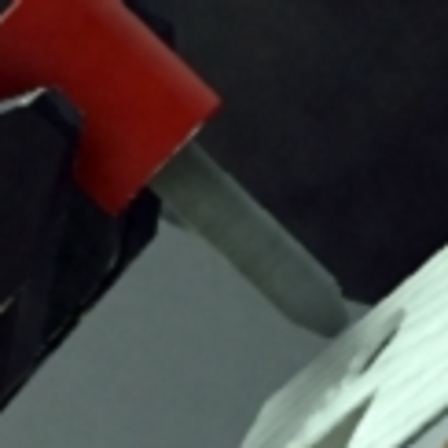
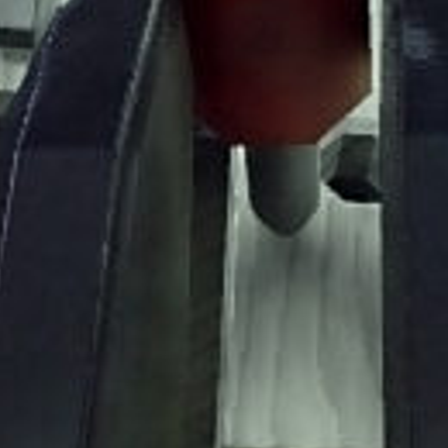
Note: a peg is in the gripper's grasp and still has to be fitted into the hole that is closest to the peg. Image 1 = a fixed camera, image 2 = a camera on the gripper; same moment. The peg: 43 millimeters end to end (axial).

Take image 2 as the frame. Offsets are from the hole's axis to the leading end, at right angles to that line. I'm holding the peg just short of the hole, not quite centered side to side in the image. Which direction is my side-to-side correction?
Rightward.
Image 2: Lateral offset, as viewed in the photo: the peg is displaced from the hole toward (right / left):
Left
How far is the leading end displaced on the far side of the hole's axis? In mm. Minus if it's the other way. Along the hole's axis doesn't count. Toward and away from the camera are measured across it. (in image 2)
-8.8
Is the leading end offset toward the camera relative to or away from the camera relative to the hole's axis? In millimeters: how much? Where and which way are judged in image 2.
Toward, 8.8 mm
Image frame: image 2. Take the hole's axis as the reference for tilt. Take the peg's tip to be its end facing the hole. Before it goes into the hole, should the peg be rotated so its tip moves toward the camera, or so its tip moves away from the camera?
It should be rotated so its tip moves toward the camera.
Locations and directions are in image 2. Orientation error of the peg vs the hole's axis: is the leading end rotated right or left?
Right
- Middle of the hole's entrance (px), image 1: (373, 347)
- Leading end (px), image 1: (341, 329)
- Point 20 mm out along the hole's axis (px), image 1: (207, 212)
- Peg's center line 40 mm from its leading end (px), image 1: (37, 33)
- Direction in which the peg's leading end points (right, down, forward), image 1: [0.72, 0.69, 0.11]
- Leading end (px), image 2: (286, 222)
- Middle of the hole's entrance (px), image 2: (361, 161)
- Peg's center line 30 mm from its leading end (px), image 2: (269, 9)
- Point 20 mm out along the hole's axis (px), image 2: (395, 22)
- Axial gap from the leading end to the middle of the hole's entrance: 1.6 mm
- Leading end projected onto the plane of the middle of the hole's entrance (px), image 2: (284, 232)
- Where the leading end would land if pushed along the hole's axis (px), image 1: (354, 339)
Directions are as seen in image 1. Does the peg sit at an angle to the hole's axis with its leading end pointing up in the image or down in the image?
Down
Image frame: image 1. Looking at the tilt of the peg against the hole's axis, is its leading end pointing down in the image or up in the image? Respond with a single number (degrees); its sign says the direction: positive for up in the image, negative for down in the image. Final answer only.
-5.3
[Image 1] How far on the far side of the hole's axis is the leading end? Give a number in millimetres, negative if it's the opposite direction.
10.2
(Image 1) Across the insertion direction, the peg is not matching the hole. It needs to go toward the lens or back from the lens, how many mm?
Toward the lens, 10.2 mm.
